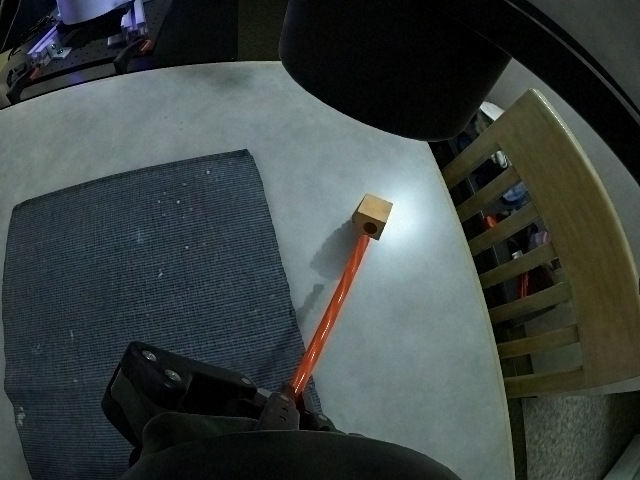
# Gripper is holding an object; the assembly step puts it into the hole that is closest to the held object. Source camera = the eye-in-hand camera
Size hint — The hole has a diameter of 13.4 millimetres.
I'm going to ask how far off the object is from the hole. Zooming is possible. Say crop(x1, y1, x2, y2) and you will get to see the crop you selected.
crop(320, 190, 420, 290)
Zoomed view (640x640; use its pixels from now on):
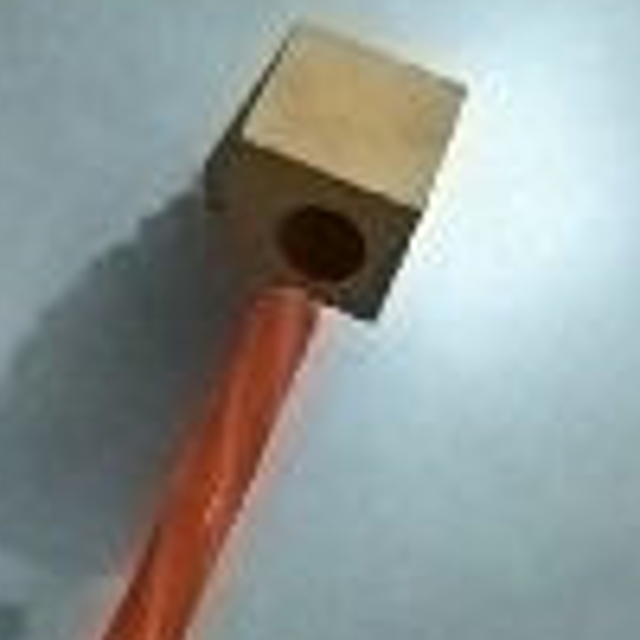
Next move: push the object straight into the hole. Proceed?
No. Swing the object's tail end 2° to the far side, pivoting on its leading end. Move the object 2 mm to the near side. Then push it straight in.
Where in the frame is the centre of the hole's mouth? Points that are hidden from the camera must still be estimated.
x=321, y=244
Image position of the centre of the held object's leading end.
x=289, y=310
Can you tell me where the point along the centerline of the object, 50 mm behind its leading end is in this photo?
x=177, y=566
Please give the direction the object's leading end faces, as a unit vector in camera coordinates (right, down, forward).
[0.37, -0.61, 0.70]
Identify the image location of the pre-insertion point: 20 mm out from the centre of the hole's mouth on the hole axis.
x=282, y=334
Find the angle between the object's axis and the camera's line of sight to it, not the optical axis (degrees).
42°
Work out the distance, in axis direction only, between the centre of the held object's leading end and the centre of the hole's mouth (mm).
13 mm
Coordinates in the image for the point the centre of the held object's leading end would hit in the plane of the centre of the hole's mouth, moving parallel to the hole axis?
x=314, y=253
